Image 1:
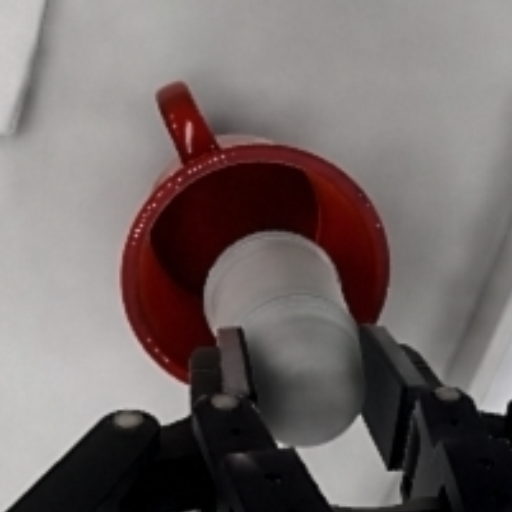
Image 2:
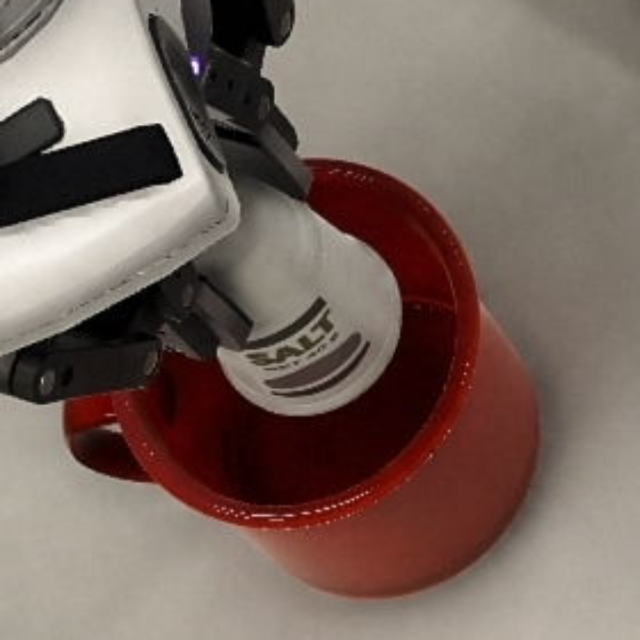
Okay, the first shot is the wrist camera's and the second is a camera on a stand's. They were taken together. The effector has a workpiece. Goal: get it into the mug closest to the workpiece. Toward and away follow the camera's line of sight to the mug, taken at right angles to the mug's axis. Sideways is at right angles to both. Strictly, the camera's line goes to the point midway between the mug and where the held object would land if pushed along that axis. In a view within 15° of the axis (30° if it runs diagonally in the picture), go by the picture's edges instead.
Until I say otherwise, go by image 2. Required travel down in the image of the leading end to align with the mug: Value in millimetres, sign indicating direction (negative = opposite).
+1.9
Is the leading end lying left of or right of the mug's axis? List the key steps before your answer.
Leading end at (309, 324), mug at (290, 337)
Gap along the axis ≈ 2.4 mm
Pushed straight in, it lands at (312, 327)
Its miss has a component of 22.1 px right
Scale that way ≈ 4.09 px/mm
Offset = 22.1 / 4.09 = 5.4 mm
=> right
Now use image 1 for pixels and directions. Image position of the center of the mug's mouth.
(260, 282)
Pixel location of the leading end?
(272, 297)
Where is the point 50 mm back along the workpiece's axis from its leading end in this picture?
(299, 364)
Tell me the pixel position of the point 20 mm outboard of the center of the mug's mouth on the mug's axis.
(269, 305)
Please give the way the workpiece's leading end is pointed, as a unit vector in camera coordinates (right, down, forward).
[-0.02, -0.36, 0.93]
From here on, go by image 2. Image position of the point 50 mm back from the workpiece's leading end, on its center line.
(240, 251)
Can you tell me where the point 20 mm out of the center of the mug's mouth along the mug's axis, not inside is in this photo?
(264, 309)
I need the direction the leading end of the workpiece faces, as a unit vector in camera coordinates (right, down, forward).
[0.34, 0.34, 0.88]
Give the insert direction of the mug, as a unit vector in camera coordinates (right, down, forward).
[0.33, 0.34, 0.88]
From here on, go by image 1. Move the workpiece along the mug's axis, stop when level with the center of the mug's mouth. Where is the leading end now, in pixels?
(271, 294)
